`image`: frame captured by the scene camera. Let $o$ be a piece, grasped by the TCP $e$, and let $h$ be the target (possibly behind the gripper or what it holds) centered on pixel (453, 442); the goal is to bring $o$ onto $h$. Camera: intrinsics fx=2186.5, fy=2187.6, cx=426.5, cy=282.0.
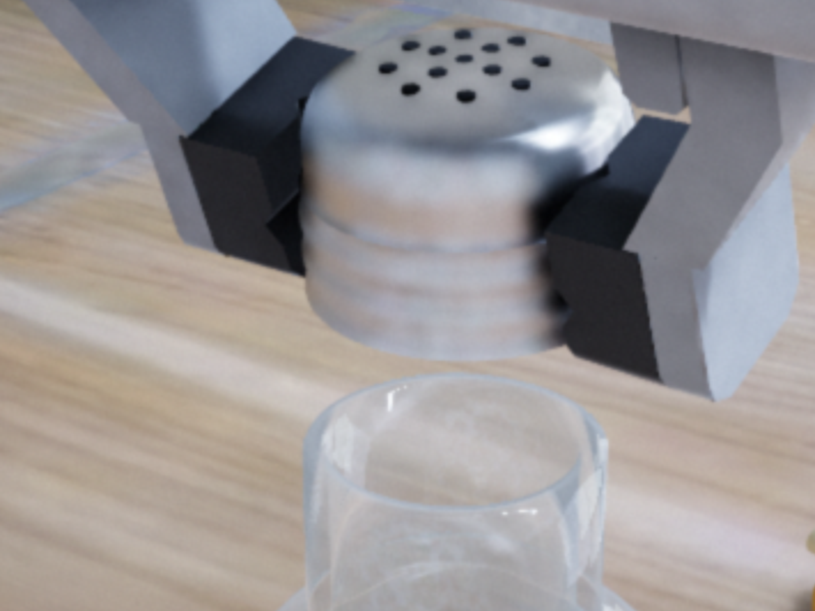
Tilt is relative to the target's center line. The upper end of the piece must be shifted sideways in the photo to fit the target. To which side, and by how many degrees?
Right, 2.2°
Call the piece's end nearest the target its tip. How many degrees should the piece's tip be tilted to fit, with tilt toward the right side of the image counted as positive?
-2.2°
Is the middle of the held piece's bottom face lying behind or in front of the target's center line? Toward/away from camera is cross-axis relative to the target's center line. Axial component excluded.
Behind
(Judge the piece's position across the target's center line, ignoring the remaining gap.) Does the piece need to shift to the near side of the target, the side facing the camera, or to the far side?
near
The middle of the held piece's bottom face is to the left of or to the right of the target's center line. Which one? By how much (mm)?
Right, 1.9 mm
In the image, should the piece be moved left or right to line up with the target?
Left
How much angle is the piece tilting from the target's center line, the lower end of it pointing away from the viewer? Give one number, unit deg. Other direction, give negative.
4.3
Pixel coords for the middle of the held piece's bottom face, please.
(473, 274)
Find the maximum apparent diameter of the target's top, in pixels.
304 px
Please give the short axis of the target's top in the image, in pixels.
147 px
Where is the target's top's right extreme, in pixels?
(608, 442)
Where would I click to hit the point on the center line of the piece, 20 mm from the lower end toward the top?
(465, 83)
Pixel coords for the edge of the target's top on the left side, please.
(299, 442)
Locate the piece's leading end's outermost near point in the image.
(474, 361)
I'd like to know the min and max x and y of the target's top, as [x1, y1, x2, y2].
[302, 373, 607, 520]
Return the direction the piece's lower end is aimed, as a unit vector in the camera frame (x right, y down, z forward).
[0.05, 0.88, 0.48]
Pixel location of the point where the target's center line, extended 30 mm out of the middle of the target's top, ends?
(452, 157)
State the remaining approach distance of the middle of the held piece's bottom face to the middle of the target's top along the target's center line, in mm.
16.6 mm
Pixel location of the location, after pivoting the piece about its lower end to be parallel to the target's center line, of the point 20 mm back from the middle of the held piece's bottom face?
(473, 77)
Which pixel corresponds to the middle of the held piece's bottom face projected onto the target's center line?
(453, 288)
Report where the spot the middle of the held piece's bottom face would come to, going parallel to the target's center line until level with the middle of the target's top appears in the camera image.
(473, 425)
